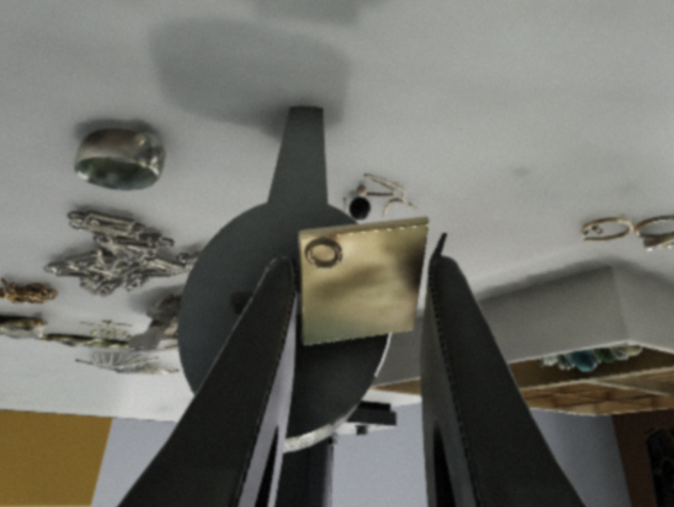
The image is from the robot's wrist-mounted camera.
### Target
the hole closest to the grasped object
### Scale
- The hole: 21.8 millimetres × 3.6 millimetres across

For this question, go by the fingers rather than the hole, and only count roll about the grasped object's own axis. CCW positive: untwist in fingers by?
-9.8°
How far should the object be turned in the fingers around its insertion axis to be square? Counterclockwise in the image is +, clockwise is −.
-9.8°
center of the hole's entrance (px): x=288, y=303
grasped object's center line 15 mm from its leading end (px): x=357, y=285
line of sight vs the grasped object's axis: 25.8°
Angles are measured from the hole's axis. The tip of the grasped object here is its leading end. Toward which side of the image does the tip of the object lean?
Right
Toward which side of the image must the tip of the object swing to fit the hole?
Left
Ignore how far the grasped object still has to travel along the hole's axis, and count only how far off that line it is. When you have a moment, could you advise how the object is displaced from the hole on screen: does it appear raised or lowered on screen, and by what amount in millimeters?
Lowered, 6.0 mm
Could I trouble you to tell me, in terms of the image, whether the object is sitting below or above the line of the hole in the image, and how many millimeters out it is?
Below, 6.0 mm
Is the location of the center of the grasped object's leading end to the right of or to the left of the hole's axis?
right
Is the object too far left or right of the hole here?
right
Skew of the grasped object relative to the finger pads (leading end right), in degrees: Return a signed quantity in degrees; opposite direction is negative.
3.0
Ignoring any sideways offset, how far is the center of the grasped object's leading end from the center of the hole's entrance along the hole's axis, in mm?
Unclear from nearly end-on: about 0 to 13 mm. A look from the side would help.
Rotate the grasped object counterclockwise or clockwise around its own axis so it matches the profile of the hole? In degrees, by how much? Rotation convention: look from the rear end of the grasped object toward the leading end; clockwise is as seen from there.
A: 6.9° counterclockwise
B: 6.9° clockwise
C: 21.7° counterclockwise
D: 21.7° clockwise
B
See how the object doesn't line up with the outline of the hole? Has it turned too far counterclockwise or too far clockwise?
counterclockwise
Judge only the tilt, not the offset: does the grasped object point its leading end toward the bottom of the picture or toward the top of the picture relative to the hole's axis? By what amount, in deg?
down, 15.1°
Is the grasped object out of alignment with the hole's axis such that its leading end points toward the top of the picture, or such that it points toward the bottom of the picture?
down
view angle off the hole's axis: 12.8°
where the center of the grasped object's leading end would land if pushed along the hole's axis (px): x=355, y=344
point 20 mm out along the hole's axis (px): x=288, y=271
